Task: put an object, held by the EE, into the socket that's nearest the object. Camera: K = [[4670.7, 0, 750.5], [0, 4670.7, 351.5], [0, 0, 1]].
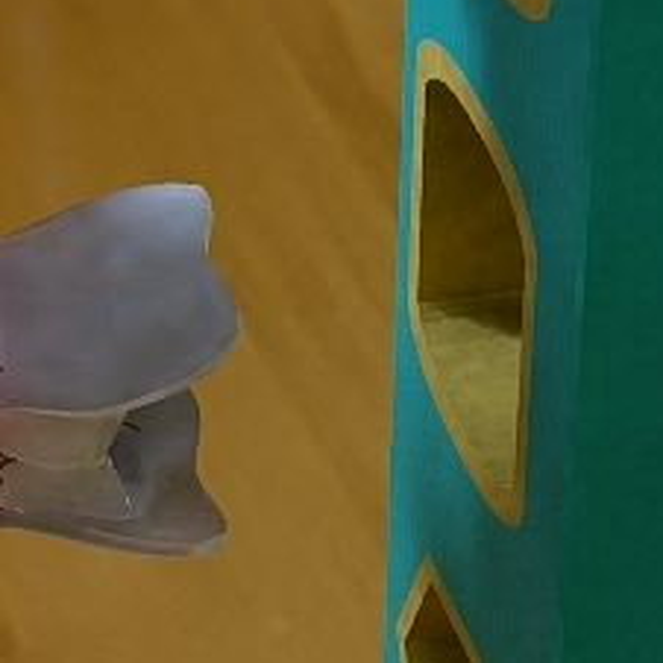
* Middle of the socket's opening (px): [468, 281]
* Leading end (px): [219, 366]
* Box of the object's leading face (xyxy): [194, 169, 247, 562]
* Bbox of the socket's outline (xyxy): [417, 78, 524, 487]
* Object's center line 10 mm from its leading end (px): [117, 375]
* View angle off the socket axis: 75°

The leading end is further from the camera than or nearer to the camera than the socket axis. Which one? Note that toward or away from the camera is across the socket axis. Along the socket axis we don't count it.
Further

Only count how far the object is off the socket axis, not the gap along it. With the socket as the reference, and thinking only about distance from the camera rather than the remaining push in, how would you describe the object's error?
Further from the camera than the target

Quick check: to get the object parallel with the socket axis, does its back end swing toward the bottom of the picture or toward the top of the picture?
Down

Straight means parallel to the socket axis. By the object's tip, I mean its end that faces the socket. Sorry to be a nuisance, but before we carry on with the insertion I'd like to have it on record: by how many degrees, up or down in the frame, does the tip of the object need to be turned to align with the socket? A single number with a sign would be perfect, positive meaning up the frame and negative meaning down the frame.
+3°

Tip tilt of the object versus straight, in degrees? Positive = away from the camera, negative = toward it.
-3°

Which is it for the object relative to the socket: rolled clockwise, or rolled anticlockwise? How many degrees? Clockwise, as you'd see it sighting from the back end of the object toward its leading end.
Clockwise, 8°
